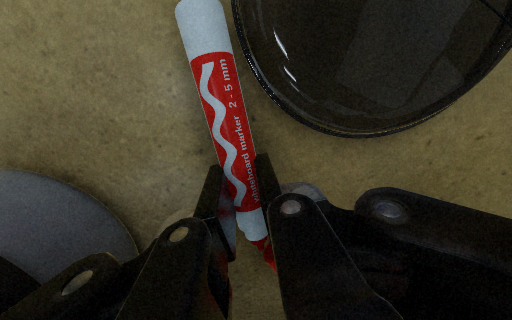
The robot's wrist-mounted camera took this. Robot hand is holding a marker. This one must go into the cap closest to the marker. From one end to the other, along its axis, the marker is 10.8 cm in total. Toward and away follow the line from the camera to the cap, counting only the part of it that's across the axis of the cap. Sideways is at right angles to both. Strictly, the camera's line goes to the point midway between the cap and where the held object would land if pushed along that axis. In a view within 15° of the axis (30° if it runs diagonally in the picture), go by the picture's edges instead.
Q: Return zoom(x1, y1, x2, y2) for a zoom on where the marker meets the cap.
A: zoom(160, 160, 320, 320)
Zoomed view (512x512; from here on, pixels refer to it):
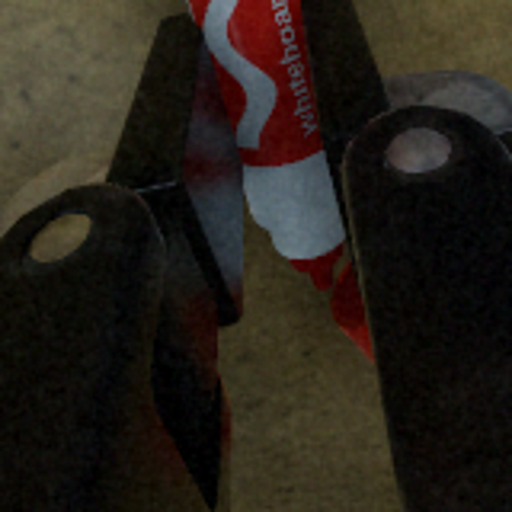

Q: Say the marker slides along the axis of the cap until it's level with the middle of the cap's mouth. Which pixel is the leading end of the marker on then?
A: (362, 321)

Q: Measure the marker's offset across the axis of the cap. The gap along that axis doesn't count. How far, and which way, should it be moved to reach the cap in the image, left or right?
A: 4.7 mm right

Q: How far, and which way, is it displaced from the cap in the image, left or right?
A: 4.7 mm left

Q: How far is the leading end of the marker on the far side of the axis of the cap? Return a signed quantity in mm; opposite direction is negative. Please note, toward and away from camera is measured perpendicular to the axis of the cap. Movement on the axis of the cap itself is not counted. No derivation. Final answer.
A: -5.4

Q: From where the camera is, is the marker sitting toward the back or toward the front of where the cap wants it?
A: front

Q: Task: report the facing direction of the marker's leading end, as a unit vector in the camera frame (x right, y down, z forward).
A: [0.22, 0.95, 0.23]

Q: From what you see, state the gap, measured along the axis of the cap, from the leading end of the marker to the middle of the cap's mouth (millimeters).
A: 10.2

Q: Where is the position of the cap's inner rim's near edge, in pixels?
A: (384, 301)

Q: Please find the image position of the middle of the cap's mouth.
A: (365, 283)

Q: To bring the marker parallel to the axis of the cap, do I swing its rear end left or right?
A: Left

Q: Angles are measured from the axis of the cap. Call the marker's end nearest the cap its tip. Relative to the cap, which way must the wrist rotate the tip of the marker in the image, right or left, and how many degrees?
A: Right, 24.3 degrees

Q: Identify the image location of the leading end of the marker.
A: (324, 283)

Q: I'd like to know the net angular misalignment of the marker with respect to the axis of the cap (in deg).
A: 26.2

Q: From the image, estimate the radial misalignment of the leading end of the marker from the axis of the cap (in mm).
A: 7.1
